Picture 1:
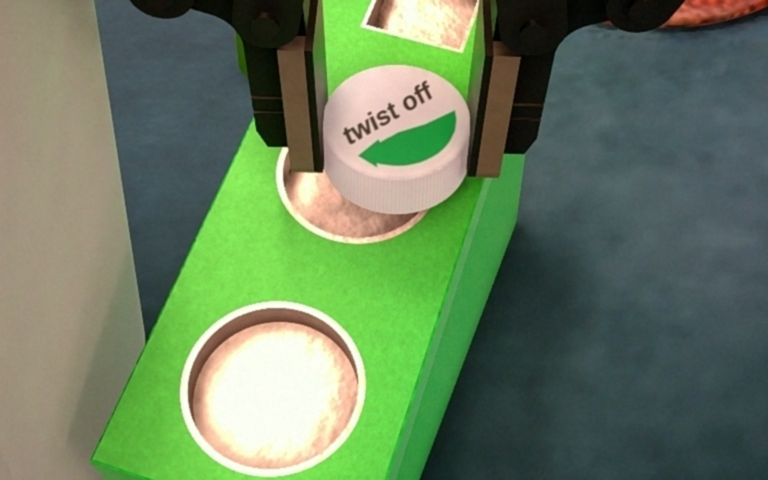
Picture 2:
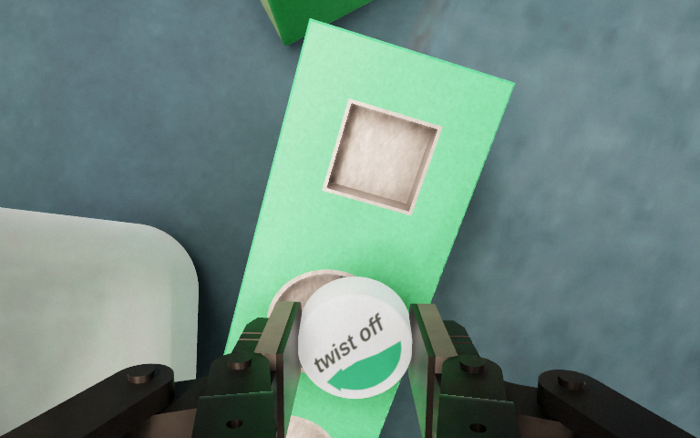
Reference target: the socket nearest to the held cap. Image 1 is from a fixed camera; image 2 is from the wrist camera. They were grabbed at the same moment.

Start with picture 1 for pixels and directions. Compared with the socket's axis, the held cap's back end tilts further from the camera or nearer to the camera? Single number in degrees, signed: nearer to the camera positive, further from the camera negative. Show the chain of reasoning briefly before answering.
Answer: If it were straight, the held cap would be seen about 34° from end-on
It's seen about 38° from end-on
Its back end leans 38 - 34 = 4° further from the camera, so its leading end points nearer to the camera
Final answer: -4
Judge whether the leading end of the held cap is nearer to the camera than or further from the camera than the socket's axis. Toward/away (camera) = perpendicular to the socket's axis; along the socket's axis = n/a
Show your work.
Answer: Picture 1: leading end at (395,154), socket at (358,171)
Picture 2: leading end at (355,328), socket at (327,325)
Let g be the gap along the axis, d the offset away from picture 1's camera, and s the offset to the right in picture 1
s ≈ 8.3 mm
In picture 1 it looks 3.9 mm out along the axis: 0.54 g + 0.84 d - 0.03 s = 3.9
In picture 2 it looks 0.3 mm out along the axis: 0.5 g - 0.86 d - 0.08 s = 0.3
Solving: g = 5.0 mm, d = 1.8 mm
Final answer: further
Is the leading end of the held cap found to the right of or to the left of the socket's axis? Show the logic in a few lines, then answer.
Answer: Leading end at (395,154), socket at (358,171)
Gap along the axis ≈ 4.9 mm
Pushed straight in, it lands at (395,166)
Its miss has a component of 36.6 px to the right
Scale that way ≈ 4.38 px/mm
Offset = 36.6 / 4.38 = 8.4 mm
Final answer: right
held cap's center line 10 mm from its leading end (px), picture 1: (396,125)
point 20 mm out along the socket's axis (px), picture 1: (357,119)
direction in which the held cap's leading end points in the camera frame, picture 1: [-0.01, 0.54, 0.84]
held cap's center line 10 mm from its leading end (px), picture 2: (355,344)
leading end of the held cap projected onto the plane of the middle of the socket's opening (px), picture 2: (354,320)
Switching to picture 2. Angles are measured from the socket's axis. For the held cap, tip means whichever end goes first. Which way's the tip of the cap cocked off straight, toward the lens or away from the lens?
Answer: Away
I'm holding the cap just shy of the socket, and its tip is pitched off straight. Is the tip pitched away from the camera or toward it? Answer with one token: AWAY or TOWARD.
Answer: AWAY
